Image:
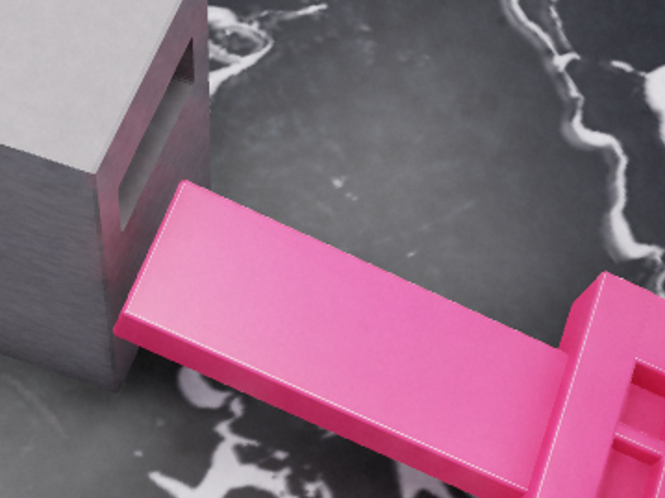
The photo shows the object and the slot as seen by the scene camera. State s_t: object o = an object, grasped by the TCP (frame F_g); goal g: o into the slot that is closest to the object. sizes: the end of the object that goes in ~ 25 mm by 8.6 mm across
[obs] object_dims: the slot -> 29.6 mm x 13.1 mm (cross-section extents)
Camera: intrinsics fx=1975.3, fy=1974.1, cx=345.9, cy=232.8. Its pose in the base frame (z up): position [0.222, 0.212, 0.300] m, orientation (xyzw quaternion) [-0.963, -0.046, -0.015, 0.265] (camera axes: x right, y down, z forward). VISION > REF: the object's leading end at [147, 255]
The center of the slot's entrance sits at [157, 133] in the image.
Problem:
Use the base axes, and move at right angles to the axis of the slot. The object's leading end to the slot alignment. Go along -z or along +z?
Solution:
+z

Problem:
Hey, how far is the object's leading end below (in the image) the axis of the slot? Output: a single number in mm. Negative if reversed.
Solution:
18

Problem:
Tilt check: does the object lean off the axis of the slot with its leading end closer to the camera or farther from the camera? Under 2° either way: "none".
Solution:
Closer

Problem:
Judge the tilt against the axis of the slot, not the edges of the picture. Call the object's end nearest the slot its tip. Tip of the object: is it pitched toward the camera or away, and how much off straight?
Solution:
Toward, 12°

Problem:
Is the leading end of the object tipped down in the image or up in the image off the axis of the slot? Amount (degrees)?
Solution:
6° up

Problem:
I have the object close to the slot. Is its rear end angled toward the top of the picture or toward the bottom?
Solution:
Bottom

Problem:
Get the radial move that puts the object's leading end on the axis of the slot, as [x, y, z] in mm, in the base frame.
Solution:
[4.2, 15.9, 7.2]

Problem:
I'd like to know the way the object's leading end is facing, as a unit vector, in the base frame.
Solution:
[-0.94, 0.23, 0.24]

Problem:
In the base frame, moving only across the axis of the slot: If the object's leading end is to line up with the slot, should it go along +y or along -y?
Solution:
+y

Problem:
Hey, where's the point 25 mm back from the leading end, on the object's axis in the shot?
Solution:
[298, 323]

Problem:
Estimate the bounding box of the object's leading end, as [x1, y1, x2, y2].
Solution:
[110, 176, 182, 335]

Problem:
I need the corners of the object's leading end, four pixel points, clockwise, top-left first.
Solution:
[182, 176], [121, 312], [110, 335], [171, 201]

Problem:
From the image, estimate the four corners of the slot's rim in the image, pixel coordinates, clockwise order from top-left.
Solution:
[192, 34], [194, 83], [121, 234], [117, 188]

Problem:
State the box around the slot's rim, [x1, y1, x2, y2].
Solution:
[117, 34, 194, 234]

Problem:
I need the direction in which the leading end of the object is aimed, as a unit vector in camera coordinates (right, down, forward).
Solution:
[-0.91, -0.41, -0.09]

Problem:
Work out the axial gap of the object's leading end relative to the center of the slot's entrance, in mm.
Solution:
5

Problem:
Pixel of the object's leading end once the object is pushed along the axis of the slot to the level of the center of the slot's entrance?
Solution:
[117, 245]

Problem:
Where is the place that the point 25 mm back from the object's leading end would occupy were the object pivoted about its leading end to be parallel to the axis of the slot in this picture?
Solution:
[303, 307]
